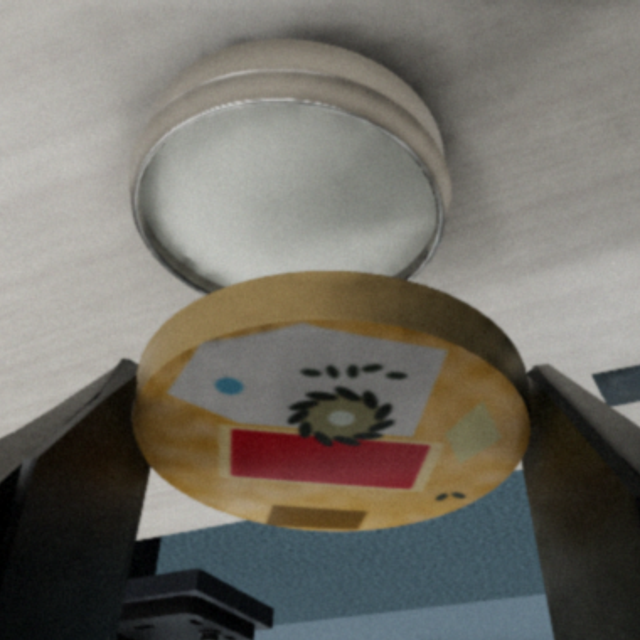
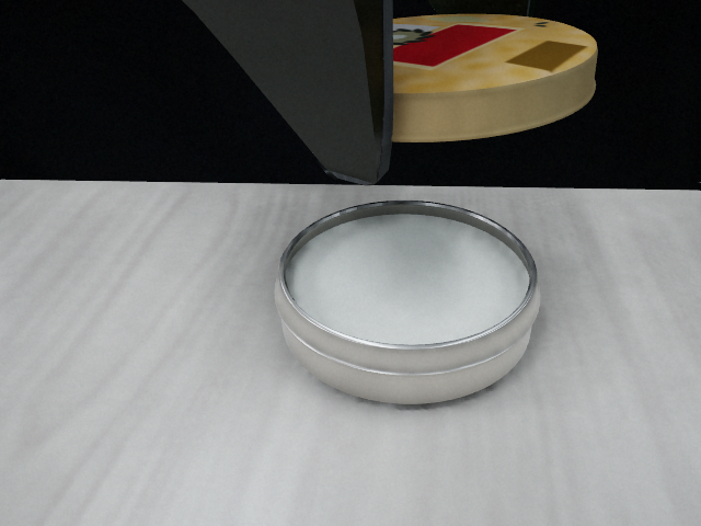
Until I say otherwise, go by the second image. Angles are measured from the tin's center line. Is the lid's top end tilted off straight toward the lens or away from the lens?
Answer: Away from the lens, 2.5 degrees.
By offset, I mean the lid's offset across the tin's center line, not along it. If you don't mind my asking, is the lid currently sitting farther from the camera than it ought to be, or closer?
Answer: farther
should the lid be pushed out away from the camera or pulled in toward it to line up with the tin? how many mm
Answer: pulled in toward the camera, 9.1 mm
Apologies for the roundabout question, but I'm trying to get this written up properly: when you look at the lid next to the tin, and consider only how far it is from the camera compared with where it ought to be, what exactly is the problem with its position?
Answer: It's too far from the camera
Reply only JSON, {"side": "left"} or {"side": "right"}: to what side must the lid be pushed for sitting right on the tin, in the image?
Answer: {"side": "left"}
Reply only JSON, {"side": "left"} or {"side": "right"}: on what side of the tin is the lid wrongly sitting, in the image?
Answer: {"side": "right"}
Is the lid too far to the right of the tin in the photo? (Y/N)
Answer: Y
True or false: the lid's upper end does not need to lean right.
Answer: false
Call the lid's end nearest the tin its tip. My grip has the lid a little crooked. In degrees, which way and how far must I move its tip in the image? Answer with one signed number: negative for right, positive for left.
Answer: 2.9°
